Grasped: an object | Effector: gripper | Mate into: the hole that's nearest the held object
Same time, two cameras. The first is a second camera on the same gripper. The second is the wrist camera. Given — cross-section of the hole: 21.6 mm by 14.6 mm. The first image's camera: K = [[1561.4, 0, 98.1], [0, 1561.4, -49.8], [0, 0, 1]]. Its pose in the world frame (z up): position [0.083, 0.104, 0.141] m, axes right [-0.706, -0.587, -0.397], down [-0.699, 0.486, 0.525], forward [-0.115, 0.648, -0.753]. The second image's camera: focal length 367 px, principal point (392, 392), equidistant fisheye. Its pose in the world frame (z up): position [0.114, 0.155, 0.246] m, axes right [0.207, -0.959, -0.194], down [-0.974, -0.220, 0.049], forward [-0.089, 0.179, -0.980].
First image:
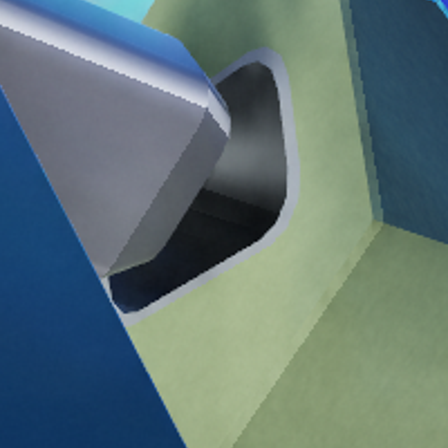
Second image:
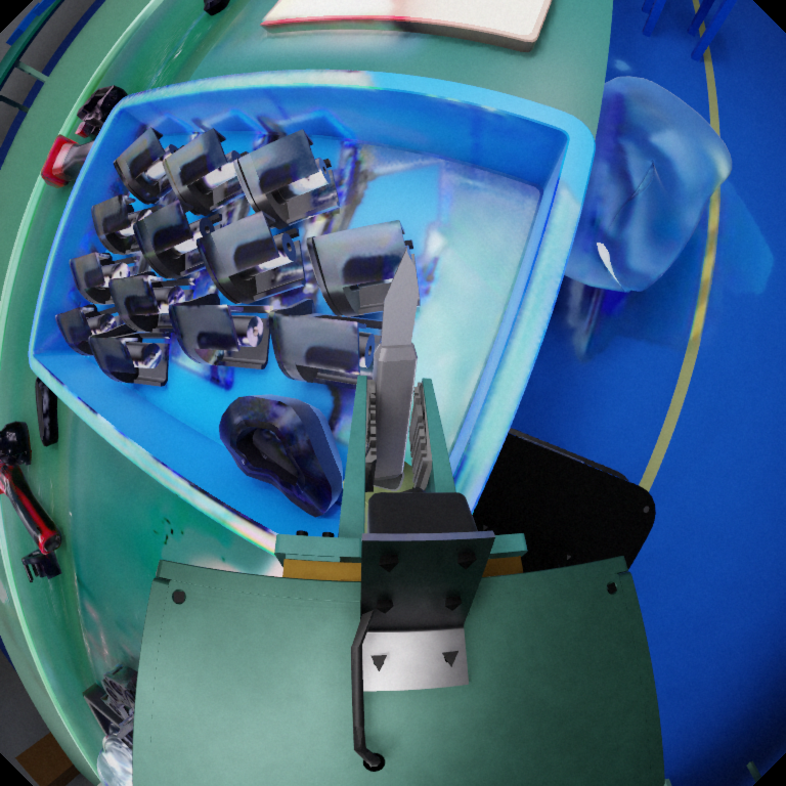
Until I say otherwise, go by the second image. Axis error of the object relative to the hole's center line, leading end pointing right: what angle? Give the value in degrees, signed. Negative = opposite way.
0

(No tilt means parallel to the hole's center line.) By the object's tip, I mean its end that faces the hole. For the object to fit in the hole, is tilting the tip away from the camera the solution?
Yes

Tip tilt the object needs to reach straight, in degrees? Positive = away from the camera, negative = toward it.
+3°

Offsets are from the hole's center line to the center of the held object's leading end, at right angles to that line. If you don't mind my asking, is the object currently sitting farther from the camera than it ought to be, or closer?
closer

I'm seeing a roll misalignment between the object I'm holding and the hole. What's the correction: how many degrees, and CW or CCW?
32° CW

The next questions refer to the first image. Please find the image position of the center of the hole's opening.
(189, 189)

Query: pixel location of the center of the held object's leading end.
(173, 173)

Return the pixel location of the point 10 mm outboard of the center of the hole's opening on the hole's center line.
(83, 154)

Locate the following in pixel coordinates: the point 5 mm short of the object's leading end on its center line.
(119, 153)

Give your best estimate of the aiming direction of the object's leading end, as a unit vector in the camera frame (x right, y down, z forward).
[0.82, 0.36, 0.45]

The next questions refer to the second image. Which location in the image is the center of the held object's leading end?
(384, 473)

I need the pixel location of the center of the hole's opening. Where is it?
(381, 476)

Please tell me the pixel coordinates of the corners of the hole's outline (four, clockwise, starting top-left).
(366, 462), (403, 471), (397, 491), (358, 480)

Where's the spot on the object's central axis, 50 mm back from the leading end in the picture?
(392, 396)

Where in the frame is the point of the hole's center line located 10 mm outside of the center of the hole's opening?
(382, 463)

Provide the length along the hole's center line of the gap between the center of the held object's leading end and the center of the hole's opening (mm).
3.1 mm

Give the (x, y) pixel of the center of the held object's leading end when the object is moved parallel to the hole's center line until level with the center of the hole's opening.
(384, 477)

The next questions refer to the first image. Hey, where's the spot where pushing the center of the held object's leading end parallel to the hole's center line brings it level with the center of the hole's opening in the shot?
(204, 183)
